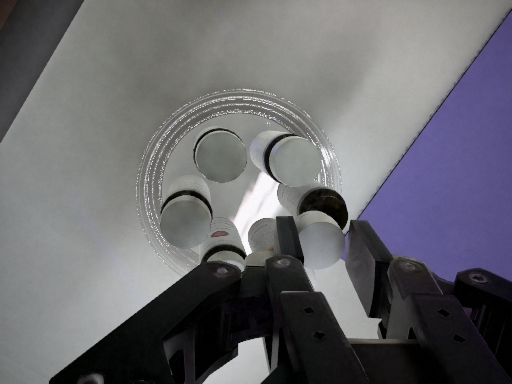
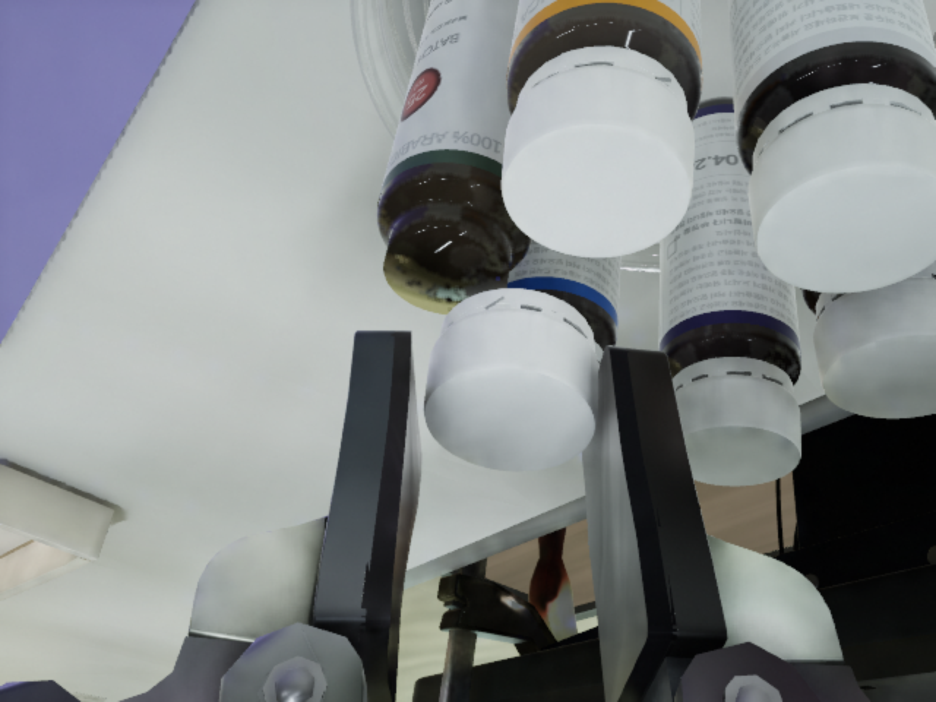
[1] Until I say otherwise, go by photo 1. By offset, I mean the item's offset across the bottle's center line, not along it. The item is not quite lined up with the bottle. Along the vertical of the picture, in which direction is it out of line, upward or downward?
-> Downward
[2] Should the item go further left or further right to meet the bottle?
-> right
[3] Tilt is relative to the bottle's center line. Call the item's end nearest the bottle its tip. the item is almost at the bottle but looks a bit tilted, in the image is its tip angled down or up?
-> its tip is angled up.
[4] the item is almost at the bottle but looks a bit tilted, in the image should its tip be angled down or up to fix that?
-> its tip should be angled down.
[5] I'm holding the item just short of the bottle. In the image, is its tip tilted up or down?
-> Up
